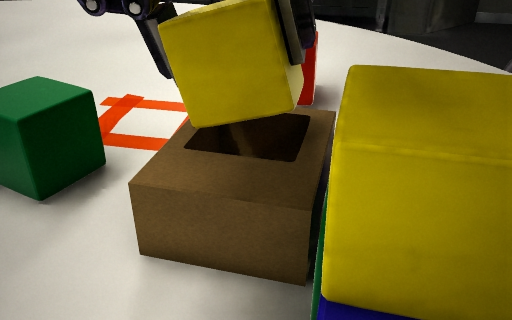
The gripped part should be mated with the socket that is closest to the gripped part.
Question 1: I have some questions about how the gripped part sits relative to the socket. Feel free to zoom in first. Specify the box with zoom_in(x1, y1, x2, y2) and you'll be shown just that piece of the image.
zoom_in(80, 0, 330, 250)
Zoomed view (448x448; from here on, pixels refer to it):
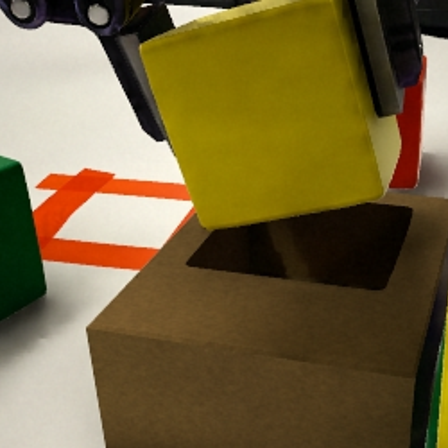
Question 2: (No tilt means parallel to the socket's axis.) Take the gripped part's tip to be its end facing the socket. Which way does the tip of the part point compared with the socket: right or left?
Right
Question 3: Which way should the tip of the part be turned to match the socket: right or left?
Left
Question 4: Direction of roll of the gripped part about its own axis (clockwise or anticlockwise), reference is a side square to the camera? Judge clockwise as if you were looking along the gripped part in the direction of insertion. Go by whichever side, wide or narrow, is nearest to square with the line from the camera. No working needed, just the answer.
clockwise
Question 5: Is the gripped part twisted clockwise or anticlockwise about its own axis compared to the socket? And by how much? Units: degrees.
3.9° anticlockwise
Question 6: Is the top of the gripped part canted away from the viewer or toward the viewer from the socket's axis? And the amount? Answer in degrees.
6.4° away
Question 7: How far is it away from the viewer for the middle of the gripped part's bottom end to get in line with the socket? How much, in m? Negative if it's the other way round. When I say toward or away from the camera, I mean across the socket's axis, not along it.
-0.0007
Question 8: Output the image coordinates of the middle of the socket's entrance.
(308, 234)
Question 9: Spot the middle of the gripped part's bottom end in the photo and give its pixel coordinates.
(309, 187)
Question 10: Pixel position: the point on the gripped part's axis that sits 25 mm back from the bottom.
(286, 100)
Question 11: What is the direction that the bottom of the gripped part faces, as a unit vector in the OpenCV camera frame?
[0.25, 0.89, 0.39]
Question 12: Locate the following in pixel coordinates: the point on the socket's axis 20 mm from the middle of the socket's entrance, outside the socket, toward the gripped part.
(308, 169)
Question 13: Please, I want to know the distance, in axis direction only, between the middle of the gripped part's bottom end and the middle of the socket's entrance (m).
0.0144
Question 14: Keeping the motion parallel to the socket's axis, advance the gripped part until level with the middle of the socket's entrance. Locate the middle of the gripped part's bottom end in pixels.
(309, 233)
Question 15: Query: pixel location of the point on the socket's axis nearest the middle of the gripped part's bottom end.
(308, 188)
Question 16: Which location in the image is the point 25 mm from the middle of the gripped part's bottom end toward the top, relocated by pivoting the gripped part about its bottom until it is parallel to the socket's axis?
(309, 99)
